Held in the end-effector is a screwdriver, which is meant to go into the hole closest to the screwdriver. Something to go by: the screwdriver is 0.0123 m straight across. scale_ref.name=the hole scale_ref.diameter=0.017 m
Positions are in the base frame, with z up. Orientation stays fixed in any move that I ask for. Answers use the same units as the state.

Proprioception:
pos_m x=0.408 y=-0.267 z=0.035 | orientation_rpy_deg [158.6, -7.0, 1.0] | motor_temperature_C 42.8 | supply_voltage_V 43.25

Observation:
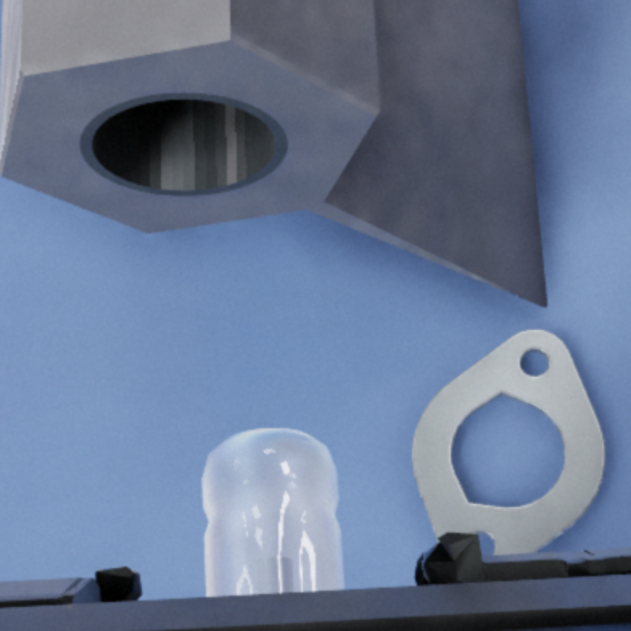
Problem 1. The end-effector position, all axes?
x=0.408 y=-0.267 z=0.035

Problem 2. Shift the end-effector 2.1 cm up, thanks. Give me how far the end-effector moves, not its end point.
x=0.000 y=0.000 z=0.021
